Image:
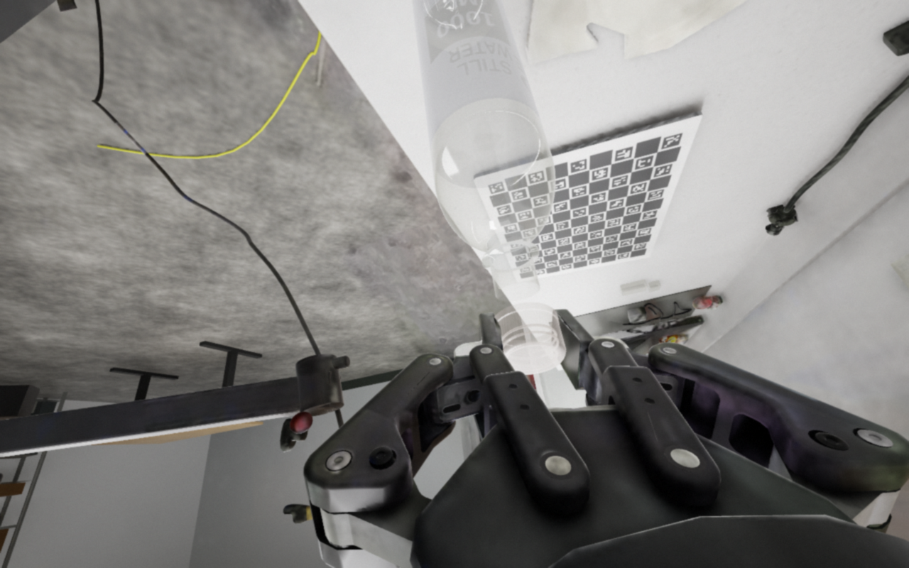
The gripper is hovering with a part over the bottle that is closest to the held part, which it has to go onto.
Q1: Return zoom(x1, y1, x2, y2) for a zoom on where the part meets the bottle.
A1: zoom(410, 210, 630, 430)
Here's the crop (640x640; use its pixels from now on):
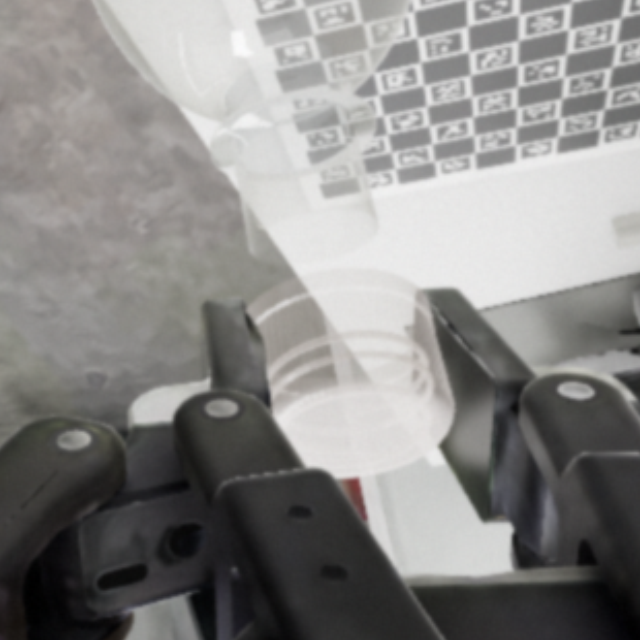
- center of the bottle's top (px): (294, 148)
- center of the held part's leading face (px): (333, 327)
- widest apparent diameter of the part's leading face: 195 px
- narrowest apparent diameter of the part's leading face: 108 px
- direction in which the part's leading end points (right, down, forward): [-0.03, -0.75, 0.66]
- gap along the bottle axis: 39 mm
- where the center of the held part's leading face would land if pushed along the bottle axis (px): (288, 121)
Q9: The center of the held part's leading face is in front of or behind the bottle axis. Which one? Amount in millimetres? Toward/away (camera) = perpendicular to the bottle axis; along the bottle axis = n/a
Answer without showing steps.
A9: 11 mm in front
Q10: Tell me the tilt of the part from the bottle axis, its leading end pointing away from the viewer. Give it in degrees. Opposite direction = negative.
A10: 16.1
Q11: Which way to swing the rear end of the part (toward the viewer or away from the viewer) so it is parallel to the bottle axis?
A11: away
